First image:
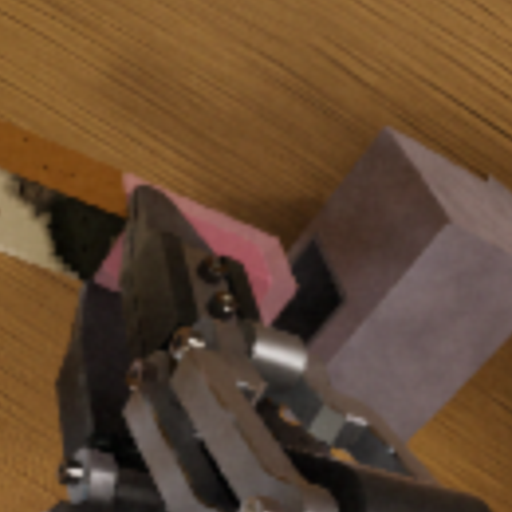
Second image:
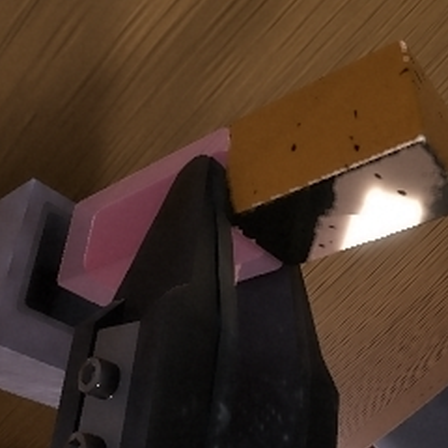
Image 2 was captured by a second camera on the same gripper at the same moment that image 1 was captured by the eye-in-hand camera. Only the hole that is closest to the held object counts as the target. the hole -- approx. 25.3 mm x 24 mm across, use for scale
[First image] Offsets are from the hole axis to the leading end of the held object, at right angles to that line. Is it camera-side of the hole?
No.
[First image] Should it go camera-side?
Yes.
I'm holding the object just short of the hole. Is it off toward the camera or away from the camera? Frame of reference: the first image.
It's off away from the camera.
